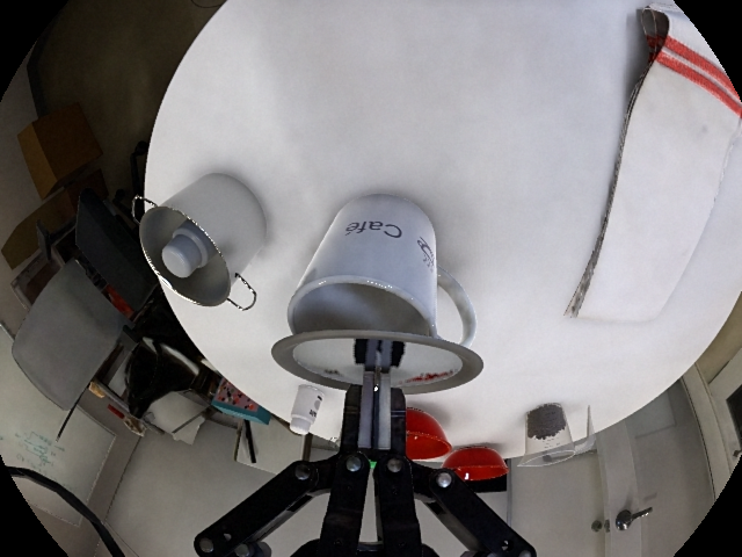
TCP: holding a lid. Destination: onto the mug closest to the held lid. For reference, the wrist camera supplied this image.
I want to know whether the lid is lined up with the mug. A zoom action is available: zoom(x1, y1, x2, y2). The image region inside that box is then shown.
zoom(210, 190, 530, 510)
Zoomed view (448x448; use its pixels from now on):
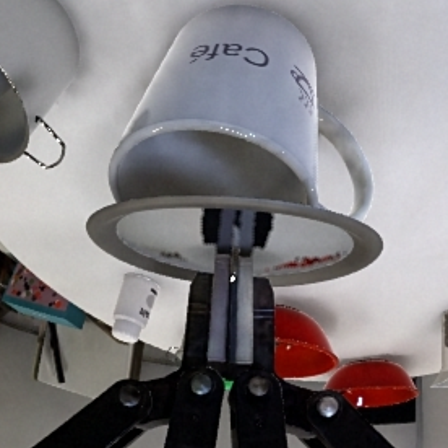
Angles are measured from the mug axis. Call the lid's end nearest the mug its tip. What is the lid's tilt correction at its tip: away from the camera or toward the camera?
The tip needs 15° away from the camera.
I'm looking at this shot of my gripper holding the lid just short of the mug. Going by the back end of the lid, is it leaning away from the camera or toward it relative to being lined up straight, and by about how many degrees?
Away from the camera, 15°
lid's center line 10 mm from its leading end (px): [231, 276]
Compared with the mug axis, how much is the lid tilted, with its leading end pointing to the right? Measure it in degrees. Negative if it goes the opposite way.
-7
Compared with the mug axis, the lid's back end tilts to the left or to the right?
right
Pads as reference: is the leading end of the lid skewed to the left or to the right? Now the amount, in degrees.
1 deg right
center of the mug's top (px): [208, 206]
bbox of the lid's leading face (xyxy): [110, 197, 359, 275]
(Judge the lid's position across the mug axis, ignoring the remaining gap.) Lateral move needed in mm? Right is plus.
-12.2 mm
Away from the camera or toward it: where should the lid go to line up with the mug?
Away from it
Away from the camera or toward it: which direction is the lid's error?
Toward the camera.
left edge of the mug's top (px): [106, 182]
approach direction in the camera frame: [0.16, -0.64, 0.75]
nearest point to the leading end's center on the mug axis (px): [197, 248]
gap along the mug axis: 19.5 mm
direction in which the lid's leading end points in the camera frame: [0.08, -0.82, 0.56]
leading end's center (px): [233, 248]
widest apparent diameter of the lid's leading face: 250 px
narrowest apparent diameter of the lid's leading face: 76 px
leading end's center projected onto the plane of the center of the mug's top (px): [241, 204]
